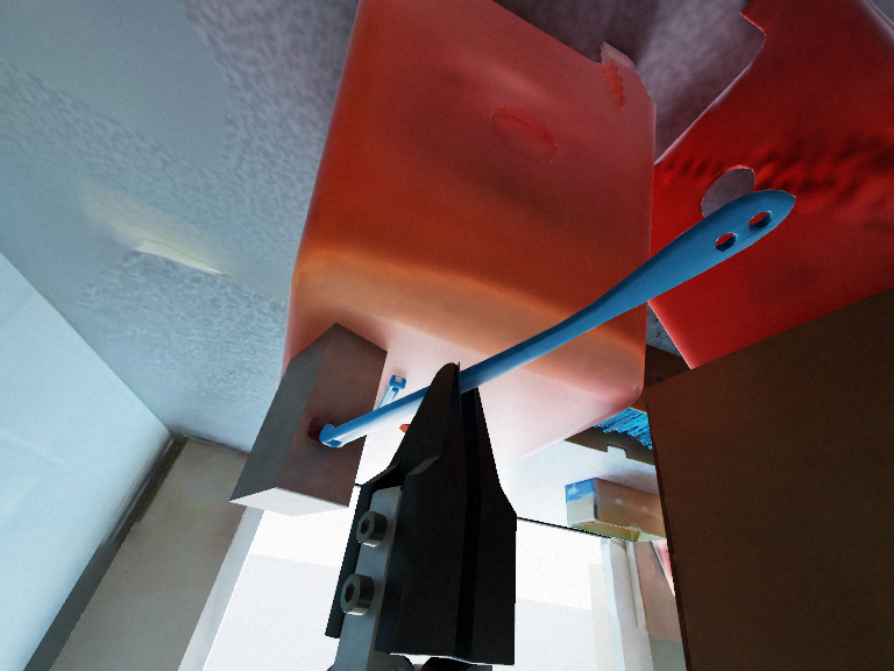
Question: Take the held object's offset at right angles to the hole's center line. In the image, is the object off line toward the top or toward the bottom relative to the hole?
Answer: Toward the bottom
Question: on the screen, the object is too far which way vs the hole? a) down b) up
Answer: a
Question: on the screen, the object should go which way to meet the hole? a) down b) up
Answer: b
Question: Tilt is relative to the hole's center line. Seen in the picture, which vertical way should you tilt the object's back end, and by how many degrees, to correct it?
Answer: Down, 3.0°
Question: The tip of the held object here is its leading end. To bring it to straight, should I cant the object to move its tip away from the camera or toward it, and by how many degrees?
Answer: Tip away from the camera, 6.4°
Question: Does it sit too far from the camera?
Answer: Yes.
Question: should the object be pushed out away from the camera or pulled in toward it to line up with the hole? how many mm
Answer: pulled in toward the camera, 0.8 mm
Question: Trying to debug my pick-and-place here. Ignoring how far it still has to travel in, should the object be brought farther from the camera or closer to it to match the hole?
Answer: Closer
